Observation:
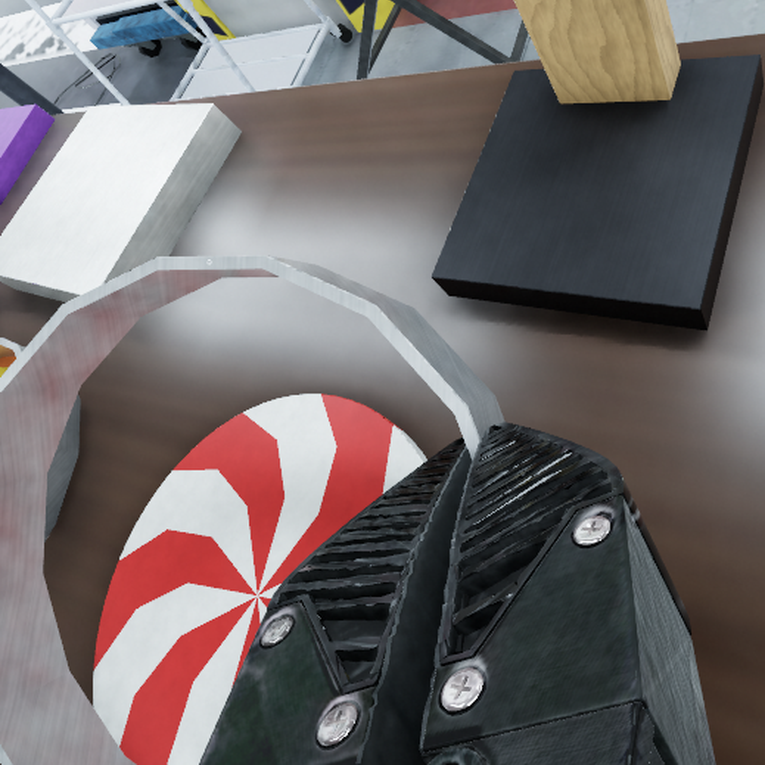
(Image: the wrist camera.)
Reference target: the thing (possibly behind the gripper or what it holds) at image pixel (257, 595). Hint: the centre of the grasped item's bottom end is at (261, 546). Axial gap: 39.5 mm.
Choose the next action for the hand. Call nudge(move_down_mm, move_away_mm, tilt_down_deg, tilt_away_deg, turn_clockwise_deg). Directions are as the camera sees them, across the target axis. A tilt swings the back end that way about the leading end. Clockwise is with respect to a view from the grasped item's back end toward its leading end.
nudge(12.2, 30.5, -25, 13, 0)
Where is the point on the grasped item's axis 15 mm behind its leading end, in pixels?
(224, 566)
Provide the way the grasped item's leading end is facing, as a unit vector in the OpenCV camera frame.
[0.26, 0.05, 0.96]
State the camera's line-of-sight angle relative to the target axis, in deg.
41°
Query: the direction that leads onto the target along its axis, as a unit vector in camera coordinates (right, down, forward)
[0.41, 0.47, 0.78]
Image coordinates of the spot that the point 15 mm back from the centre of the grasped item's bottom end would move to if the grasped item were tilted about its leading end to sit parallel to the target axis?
(219, 534)
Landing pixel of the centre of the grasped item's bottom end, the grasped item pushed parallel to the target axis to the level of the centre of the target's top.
(348, 570)
